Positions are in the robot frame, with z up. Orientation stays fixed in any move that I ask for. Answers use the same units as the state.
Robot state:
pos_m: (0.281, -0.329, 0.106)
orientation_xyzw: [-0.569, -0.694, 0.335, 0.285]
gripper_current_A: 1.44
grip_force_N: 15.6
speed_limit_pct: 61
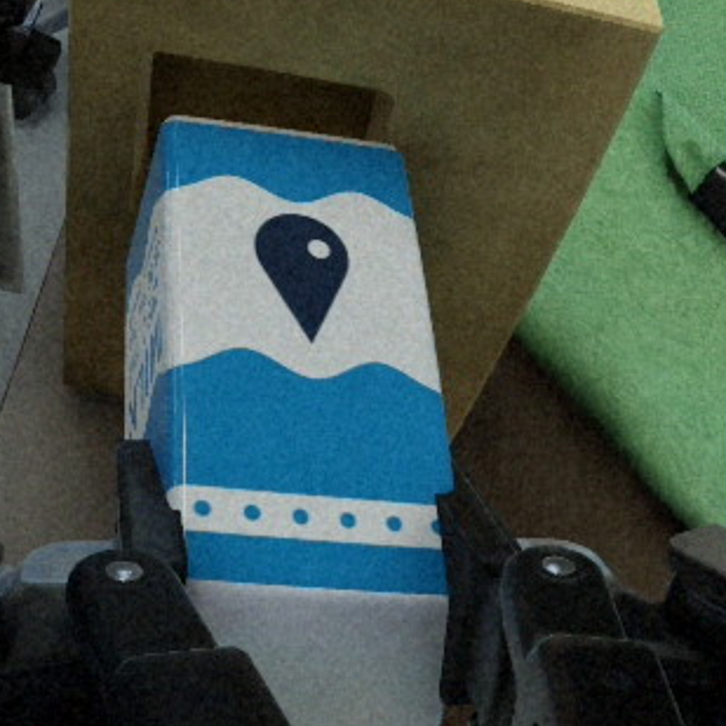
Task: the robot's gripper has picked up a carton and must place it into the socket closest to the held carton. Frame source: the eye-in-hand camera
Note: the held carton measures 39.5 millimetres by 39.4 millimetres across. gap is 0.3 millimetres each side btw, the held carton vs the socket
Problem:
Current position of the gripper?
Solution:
(0.281, -0.329, 0.106)
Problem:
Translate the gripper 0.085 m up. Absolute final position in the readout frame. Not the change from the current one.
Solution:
(0.281, -0.329, 0.191)
